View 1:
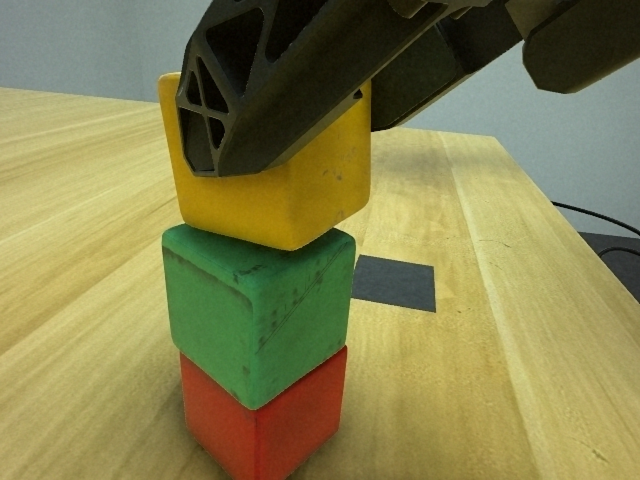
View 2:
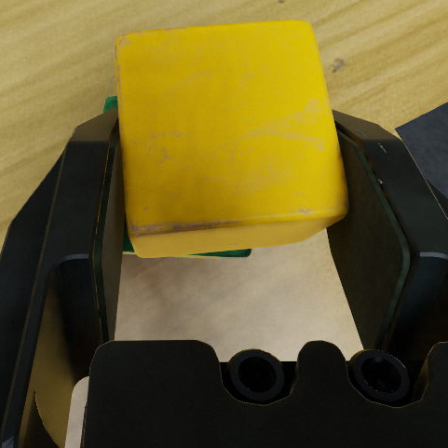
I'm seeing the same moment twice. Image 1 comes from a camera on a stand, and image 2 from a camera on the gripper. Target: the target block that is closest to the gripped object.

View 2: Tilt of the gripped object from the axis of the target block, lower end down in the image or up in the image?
down
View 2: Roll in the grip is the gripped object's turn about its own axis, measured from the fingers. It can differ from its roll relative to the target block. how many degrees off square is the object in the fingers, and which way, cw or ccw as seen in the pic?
5° ccw
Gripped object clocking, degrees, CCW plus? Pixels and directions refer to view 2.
+5°
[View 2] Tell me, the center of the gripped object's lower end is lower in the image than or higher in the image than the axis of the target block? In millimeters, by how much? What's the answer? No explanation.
higher, 0.3 mm
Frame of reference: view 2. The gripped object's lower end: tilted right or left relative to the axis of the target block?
right
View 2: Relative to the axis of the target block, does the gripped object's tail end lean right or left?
left
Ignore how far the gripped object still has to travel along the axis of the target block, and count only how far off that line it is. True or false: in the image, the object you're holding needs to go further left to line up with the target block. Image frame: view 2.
True
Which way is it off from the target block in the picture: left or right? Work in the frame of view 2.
Right
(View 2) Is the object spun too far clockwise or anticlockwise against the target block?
anticlockwise
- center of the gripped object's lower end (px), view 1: (279, 215)
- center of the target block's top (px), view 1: (260, 232)
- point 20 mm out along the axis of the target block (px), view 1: (261, 163)
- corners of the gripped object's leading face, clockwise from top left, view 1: (180, 225), (270, 188), (372, 204), (293, 255)
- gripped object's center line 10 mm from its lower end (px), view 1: (277, 182)
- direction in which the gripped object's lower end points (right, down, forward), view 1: [0.04, 0.91, 0.40]
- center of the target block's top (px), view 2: (176, 173)
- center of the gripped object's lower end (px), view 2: (209, 170)
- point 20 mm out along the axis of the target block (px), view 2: (183, 159)
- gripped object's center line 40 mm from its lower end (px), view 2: (227, 116)
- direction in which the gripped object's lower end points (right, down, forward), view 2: [-0.01, 0.36, 0.93]
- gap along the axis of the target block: 3.0 mm
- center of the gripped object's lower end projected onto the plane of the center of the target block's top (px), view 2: (207, 172)
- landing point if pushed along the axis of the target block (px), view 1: (279, 224)
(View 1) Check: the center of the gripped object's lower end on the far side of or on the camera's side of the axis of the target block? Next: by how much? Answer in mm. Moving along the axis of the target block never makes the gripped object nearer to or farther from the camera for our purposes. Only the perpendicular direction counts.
far side, 5.9 mm
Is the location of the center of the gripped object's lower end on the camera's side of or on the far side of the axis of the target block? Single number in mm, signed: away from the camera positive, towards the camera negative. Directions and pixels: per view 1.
5.9
